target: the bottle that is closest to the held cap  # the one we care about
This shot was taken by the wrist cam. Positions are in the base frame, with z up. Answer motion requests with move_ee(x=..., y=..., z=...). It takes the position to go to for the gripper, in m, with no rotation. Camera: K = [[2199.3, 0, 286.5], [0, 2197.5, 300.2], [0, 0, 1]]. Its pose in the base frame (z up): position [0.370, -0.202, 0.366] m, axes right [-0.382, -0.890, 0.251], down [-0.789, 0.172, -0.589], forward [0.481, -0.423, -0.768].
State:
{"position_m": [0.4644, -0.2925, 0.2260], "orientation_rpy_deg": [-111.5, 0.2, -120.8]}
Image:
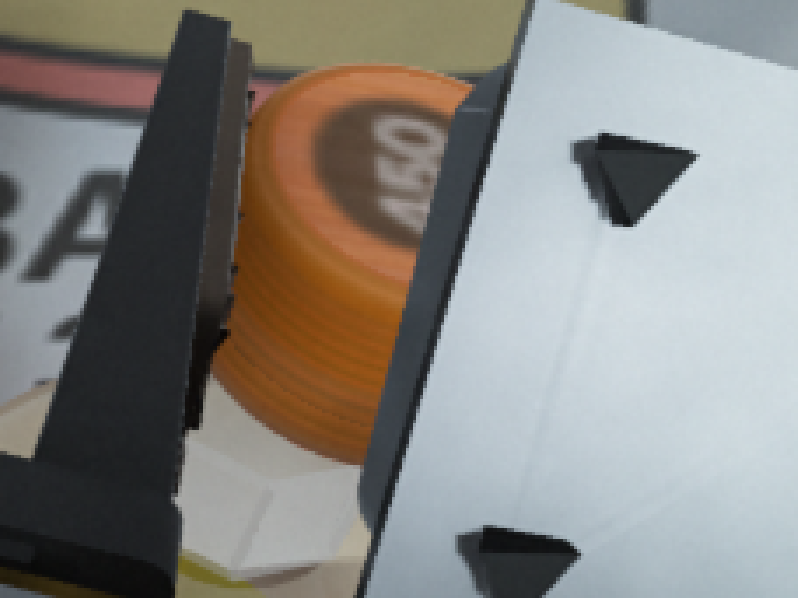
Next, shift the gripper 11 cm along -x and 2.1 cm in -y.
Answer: move_ee(x=0.3544, y=-0.3135, z=0.2260)
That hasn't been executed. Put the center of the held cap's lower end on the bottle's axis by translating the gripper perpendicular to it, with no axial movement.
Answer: move_ee(x=0.4661, y=-0.2867, z=0.2260)
